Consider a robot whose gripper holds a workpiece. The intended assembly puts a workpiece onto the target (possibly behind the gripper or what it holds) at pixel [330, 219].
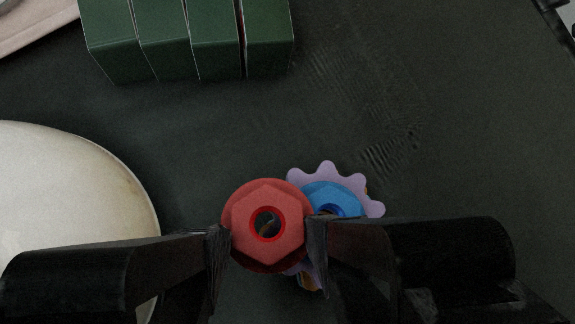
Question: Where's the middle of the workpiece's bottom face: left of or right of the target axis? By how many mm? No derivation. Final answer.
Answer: Left, 23.9 mm
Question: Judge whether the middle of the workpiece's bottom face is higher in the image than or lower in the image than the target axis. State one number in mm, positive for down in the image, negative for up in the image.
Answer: 2.6
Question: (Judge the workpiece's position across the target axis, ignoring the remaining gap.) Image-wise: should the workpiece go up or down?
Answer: Up
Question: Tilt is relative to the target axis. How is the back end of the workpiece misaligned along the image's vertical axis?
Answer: Tilted down
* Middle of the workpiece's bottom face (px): (268, 224)
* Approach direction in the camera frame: [-0.09, 0.24, 0.97]
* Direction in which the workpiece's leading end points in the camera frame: [-0.03, 0.17, 0.98]
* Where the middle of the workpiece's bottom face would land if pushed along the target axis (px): (267, 225)
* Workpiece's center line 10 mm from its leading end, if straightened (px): (269, 222)
